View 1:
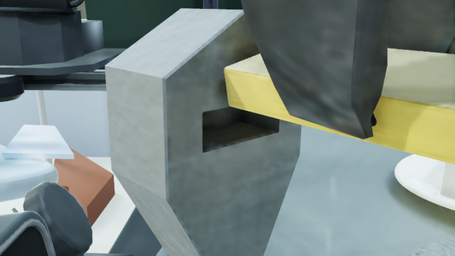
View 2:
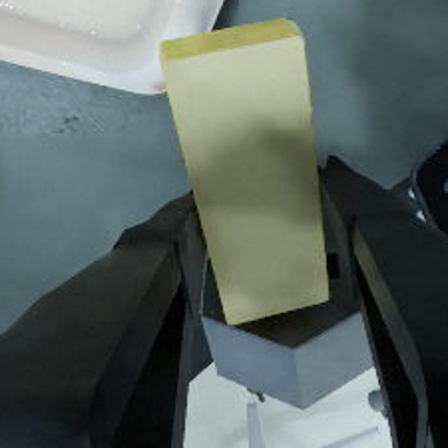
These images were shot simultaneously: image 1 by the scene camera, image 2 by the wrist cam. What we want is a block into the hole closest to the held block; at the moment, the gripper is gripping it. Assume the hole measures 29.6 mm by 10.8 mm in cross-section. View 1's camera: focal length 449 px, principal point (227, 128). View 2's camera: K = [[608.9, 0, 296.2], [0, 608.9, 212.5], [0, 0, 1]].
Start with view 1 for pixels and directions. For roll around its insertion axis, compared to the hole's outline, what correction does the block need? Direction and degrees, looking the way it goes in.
Clockwise 11.5°
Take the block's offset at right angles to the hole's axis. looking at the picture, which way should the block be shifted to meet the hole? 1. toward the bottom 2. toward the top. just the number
1
